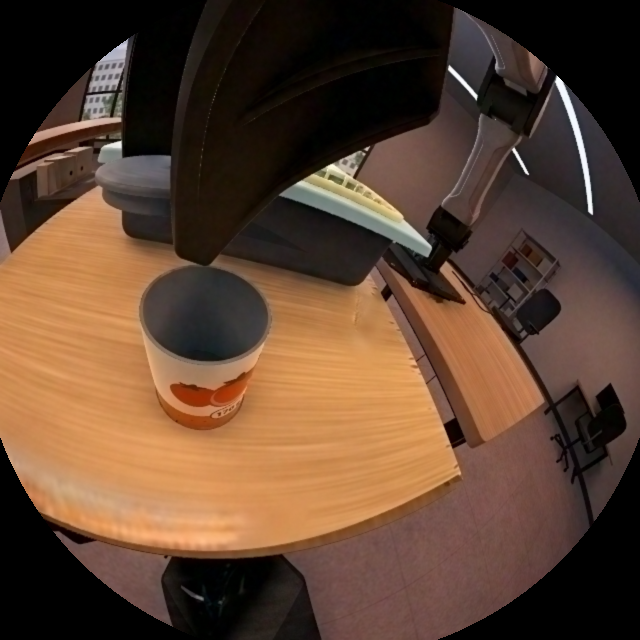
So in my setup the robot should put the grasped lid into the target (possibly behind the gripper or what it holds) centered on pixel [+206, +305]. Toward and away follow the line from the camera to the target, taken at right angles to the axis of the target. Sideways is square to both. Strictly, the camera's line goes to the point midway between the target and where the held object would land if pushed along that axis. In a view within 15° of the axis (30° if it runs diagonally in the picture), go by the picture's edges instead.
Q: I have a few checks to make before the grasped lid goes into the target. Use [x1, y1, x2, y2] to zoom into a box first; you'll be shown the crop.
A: [30, 100, 320, 390]
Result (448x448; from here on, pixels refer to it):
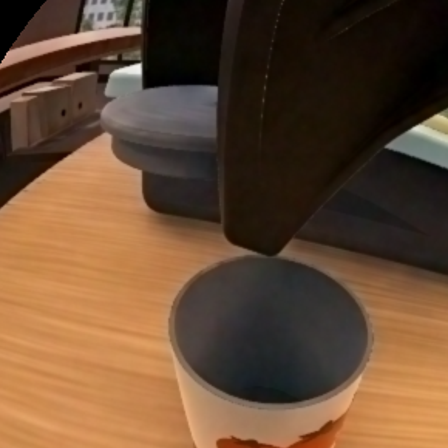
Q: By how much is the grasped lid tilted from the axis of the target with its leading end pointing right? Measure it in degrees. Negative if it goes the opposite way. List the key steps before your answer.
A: Leading end at x=214, y=140
10 mm back along its center line: x=224, y=91
If it were straight, that would be at x=223, y=91
The difference has a component of 0.8 px right
At about 5.09 px/mm, that's 0.8 / 5.09 = 0.2 mm
Its top leans asin(0.2 / 10) = 1° that way, so its leading end points left
Answer: -1
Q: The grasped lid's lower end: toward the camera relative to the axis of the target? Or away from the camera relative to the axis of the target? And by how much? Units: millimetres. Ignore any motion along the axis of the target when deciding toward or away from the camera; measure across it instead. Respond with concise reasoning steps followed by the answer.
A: Leading end at x=214, y=140, target at x=272, y=317
Gap along the axis ≈ 29.2 mm
Pushed straight in, it lands at x=203, y=260
Its miss has a component of 53.7 px away from the camera
Scale that way ≈ 2.97 px/mm
Offset = 53.7 / 2.97 = 18.1 mm
Answer: Away, 18.1 mm
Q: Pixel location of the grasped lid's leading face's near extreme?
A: x=193, y=180
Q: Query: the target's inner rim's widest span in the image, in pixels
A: 195 px
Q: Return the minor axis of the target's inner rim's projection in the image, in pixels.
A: 145 px
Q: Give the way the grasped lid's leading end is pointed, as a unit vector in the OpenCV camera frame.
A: [-0.42, 0.69, 0.59]
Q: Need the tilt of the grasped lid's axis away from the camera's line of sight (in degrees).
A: 73°
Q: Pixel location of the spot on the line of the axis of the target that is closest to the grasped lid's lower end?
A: x=298, y=187
